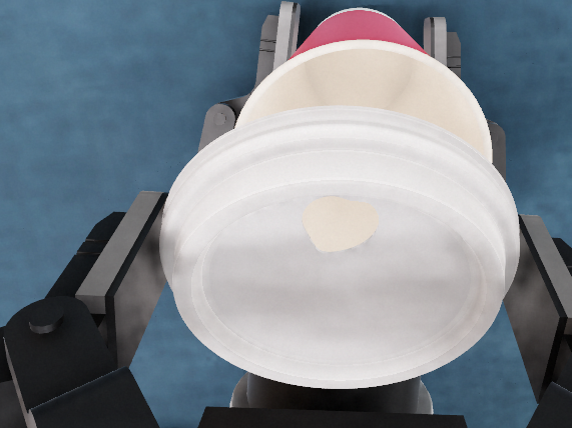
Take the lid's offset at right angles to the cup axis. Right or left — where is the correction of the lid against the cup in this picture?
Right
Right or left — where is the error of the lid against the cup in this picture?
Left
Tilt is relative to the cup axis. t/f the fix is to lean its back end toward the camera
true
